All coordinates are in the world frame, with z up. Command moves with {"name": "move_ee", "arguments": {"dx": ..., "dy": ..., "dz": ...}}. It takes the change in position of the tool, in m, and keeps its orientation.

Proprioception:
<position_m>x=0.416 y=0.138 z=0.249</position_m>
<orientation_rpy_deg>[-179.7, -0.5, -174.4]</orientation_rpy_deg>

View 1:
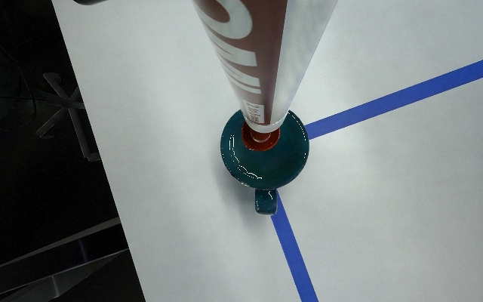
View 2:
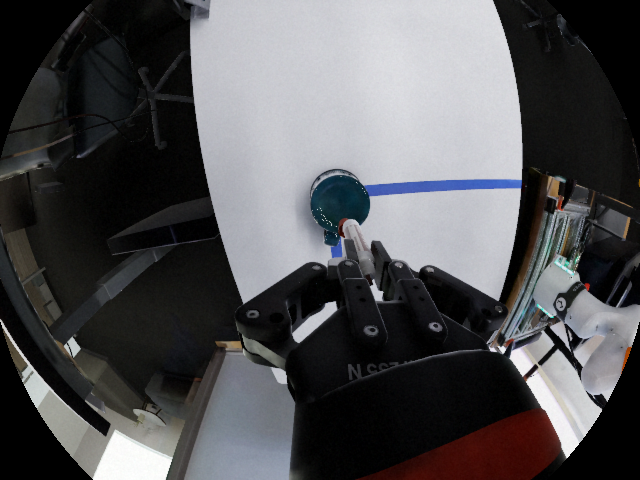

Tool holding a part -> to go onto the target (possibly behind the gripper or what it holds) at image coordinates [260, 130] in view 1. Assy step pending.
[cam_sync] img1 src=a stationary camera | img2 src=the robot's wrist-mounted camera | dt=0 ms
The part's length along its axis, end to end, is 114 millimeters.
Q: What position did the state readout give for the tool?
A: x=0.416 y=0.138 z=0.249
